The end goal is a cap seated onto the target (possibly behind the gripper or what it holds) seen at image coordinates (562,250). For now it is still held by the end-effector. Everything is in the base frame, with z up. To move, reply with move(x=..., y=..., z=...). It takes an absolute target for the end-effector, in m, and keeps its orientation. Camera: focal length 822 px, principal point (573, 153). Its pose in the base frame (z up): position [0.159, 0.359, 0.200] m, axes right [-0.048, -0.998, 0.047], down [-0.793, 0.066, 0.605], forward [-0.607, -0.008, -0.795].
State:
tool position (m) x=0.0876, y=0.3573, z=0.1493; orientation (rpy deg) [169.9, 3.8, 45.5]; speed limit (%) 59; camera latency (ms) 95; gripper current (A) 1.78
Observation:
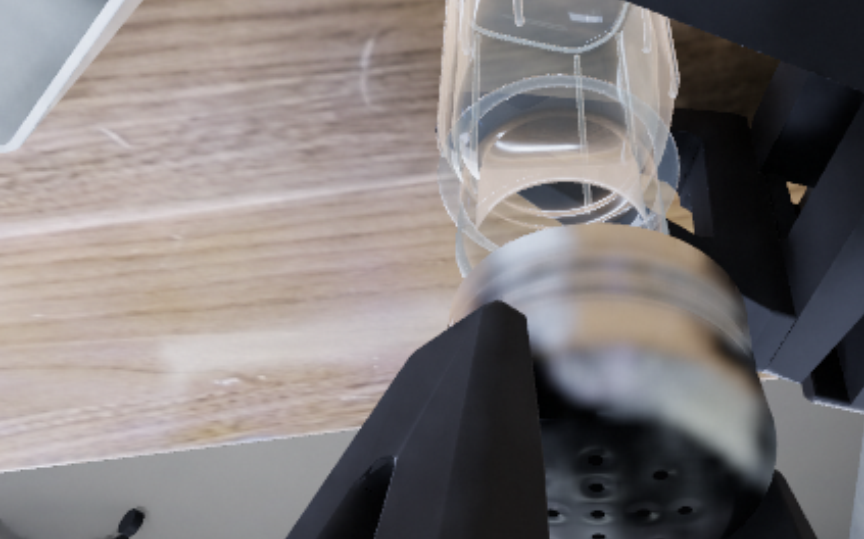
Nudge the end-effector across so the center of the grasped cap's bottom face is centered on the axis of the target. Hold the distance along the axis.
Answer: move(x=0.0792, y=0.3609, z=0.1493)

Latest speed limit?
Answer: 59%
